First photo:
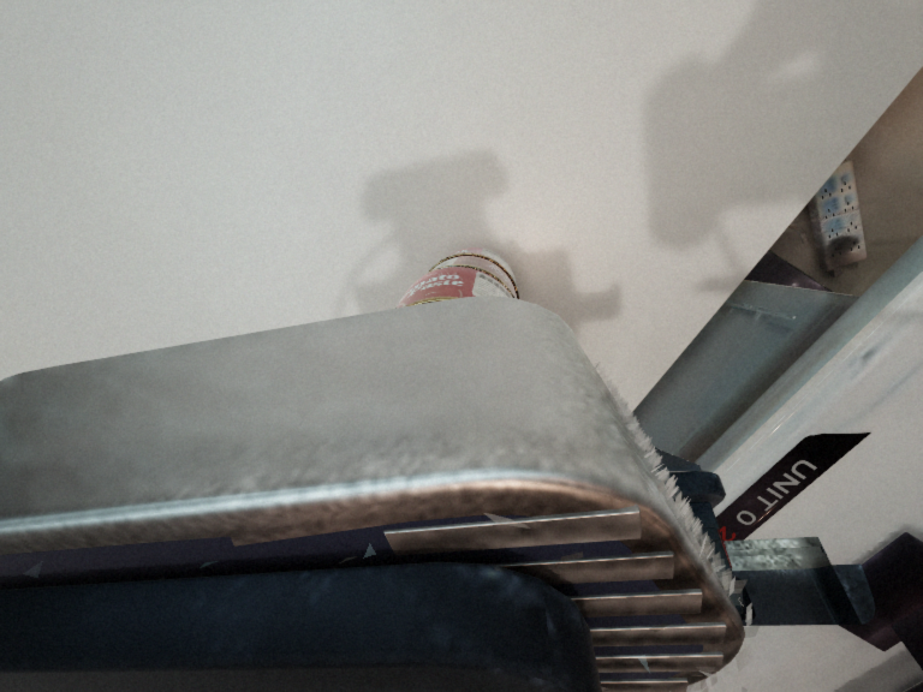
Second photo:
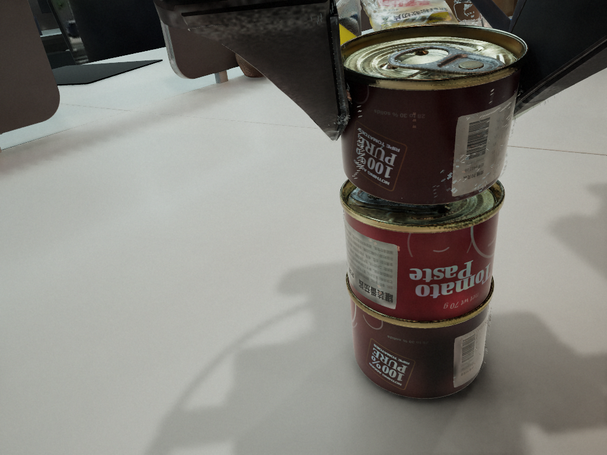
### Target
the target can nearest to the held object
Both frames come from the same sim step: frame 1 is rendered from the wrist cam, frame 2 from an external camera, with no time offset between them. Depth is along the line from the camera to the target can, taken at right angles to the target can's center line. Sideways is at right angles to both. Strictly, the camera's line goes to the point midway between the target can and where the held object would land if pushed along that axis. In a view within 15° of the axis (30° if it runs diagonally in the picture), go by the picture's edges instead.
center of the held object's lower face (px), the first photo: (460, 325)
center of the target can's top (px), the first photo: (459, 326)
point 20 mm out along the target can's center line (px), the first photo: (453, 342)
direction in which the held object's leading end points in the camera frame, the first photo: [0.09, -0.48, 0.87]
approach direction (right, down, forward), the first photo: [0.11, -0.35, 0.93]
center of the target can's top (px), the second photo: (418, 187)
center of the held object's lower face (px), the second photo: (421, 166)
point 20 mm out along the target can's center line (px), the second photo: (419, 130)
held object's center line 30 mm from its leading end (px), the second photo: (426, 78)
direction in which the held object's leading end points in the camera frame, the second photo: [0.10, 0.80, 0.59]
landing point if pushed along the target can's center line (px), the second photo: (420, 183)
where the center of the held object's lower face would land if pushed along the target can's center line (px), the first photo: (461, 320)
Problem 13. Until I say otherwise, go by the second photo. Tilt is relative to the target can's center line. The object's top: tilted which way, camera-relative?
Toward the camera.
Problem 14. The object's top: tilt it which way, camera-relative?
Away from the camera.
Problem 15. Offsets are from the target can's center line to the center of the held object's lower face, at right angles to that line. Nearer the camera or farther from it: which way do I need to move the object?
Nearer the camera.
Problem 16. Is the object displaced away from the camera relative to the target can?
Yes
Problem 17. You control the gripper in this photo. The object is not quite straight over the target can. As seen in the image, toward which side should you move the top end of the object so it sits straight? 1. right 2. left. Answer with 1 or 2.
2
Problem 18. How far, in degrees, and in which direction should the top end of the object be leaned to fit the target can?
2° to the left
